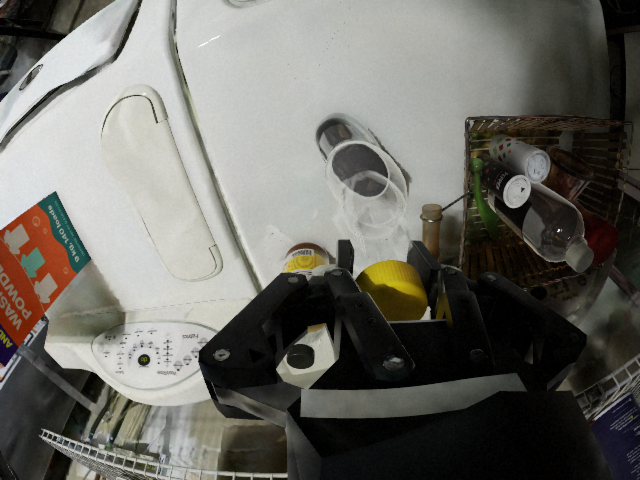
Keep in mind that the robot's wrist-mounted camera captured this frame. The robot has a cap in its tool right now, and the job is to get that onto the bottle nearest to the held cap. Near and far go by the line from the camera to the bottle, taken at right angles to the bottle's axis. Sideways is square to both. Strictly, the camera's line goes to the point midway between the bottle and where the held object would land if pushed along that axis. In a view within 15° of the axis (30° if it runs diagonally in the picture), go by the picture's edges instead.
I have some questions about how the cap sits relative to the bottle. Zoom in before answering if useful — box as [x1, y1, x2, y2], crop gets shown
[300, 190, 460, 350]
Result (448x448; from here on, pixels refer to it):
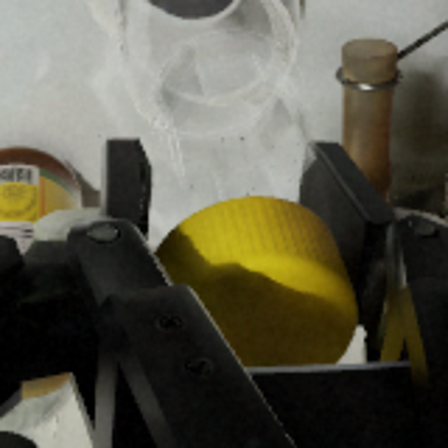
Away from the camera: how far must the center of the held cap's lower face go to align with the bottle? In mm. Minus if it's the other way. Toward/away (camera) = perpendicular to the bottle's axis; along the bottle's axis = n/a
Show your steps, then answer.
Leading end at (243, 275), bottle at (244, 150)
Gap along the axis ≈ 20.5 mm
Pushed straight on, it lands at (224, 208)
Its miss has a component of 48.7 px away from the camera
Scale that way ≈ 4.18 px/mm
Offset = 48.7 / 4.18 = 11.7 mm
So: -11.7
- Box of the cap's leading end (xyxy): [146, 195, 337, 344]
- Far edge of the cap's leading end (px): (264, 338)
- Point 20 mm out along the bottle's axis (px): (267, 212)
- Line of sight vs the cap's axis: 42°
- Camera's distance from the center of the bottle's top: 15.8 cm
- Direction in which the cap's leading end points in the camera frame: [0.01, -0.51, 0.86]
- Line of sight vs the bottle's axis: 34°
